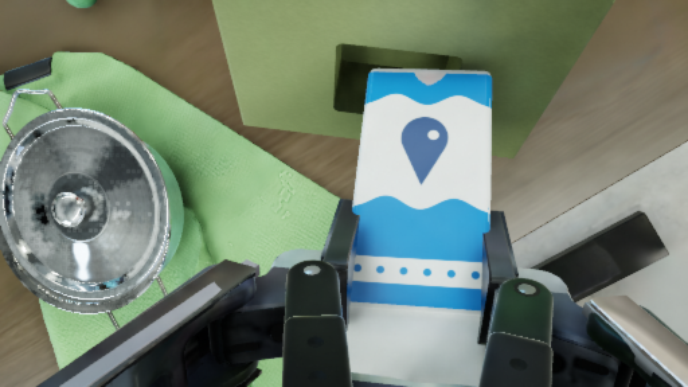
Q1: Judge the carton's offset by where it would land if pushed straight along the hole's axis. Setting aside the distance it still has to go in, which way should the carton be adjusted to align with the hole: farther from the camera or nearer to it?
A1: Nearer
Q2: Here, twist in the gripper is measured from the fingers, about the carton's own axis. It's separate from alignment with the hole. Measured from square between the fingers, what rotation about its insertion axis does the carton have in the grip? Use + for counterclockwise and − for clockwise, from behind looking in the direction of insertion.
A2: 4°
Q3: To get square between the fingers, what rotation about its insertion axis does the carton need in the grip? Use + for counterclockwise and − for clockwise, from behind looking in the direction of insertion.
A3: -4°
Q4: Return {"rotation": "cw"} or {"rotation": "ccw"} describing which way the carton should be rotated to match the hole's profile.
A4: {"rotation": "cw"}
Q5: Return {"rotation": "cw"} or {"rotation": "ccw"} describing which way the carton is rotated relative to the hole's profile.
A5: {"rotation": "ccw"}
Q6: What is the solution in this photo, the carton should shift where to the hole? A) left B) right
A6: A
